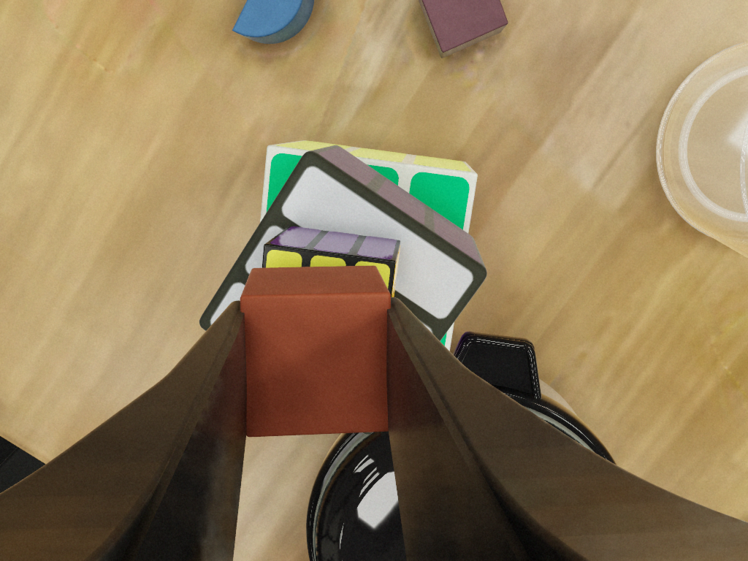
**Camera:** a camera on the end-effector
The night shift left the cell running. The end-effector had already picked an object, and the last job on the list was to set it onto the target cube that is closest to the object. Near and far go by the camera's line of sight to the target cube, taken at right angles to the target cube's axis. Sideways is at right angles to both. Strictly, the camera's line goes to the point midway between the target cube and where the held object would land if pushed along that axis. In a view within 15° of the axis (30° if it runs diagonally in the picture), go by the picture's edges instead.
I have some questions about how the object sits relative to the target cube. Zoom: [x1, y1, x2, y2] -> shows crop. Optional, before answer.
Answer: [210, 180, 450, 420]
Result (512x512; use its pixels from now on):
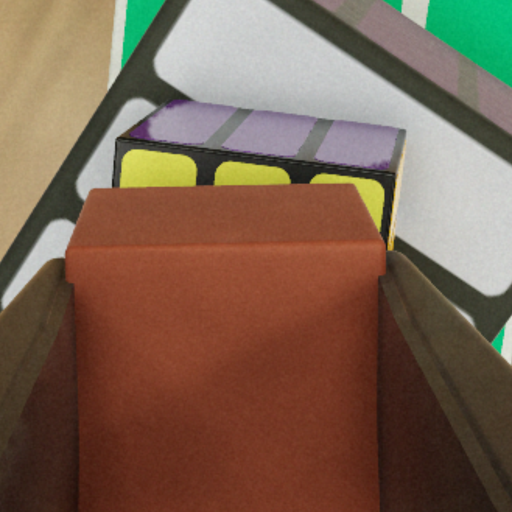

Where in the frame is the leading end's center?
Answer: (226, 313)

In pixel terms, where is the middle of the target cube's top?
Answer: (240, 291)

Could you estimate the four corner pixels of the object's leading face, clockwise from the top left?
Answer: (88, 186), (356, 181), (357, 433), (98, 442)

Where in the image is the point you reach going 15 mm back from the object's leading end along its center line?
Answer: (228, 358)

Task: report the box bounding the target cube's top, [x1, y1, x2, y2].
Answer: [91, 136, 397, 442]

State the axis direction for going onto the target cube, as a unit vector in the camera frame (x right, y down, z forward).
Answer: [0.07, -0.21, 0.97]

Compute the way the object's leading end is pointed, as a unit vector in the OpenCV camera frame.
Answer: [-0.09, -0.21, 0.97]

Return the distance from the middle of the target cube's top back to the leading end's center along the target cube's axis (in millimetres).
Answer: 7.0

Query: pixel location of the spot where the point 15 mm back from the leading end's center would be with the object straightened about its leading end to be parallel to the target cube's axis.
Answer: (199, 360)

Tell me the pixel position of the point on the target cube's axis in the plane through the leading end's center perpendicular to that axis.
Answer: (230, 310)

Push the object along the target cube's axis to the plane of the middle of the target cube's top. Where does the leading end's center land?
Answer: (236, 294)

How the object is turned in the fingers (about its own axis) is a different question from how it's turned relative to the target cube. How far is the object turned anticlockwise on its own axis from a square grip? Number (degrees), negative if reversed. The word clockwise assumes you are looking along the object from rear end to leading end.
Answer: 0

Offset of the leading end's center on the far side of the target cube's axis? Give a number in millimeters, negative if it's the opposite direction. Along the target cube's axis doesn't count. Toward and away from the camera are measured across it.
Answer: 0.4

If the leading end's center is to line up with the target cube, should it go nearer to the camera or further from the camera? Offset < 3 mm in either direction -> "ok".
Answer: ok

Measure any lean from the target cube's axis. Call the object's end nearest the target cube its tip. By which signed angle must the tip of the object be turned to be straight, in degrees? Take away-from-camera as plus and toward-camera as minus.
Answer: -5°

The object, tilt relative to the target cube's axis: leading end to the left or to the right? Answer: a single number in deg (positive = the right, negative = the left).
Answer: -8

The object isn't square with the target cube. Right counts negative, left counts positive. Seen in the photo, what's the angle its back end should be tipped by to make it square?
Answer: 8°

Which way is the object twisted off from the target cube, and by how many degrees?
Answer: Counterclockwise, 7°

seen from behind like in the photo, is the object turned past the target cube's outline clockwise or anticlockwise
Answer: anticlockwise
